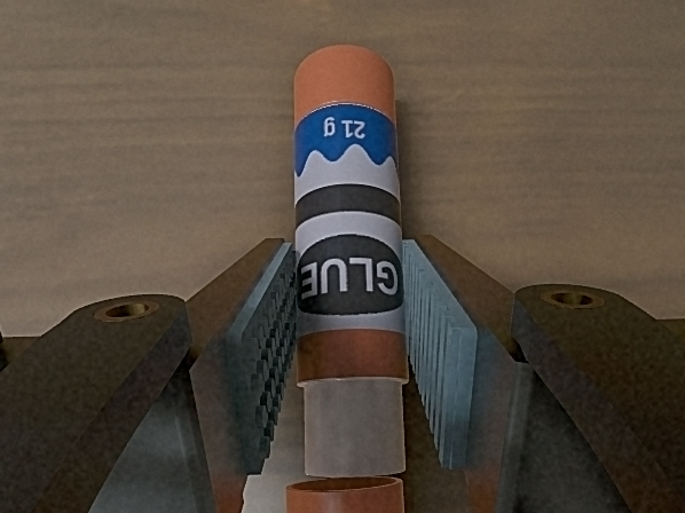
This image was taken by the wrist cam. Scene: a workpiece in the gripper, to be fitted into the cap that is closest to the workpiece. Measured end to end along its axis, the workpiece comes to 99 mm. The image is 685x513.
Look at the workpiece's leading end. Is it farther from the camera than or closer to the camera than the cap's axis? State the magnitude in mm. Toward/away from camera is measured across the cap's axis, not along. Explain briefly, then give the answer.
Leading end at (355,471), cap at (344,483)
Gap along the axis ≈ 2.3 mm
Pushed straight in, it lands at (355,481)
Its miss has a component of 0.8 px farther from the camera
Scale that way ≈ 0.51 px/mm
Offset = 0.8 / 0.51 = 1.6 mm
Answer: 1.6 mm farther
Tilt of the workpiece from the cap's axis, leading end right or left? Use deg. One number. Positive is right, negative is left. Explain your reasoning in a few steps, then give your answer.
Leading end at (355,471)
50 mm back along its center line: (349,262)
If it were straight, that would be at (344,263)
The difference has a component of 4.7 px right
At about 4.06 px/mm, that's 4.7 / 4.06 = 1.2 mm
Its rear end leans asin(1.2 / 50) = 1° that way, so its leading end points left
Answer: -1
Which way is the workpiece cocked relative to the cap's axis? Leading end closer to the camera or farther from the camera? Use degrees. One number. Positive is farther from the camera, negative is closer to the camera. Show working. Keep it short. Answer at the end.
Leading end at (355,471)
50 mm back along its center line: (349,262)
If it were straight, that would be at (344,263)
The difference has a component of 0.9 px closer to the camera
At about 1.47 px/mm, that's 0.9 / 1.47 = 0.6 mm
Its rear end leans asin(0.6 / 50) = 1° that way, so its leading end points farther from the camera
Answer: 1
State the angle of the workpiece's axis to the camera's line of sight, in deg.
84
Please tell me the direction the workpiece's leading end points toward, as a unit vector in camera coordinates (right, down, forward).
[0.03, 0.99, -0.15]
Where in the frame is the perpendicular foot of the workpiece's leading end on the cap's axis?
(343,472)
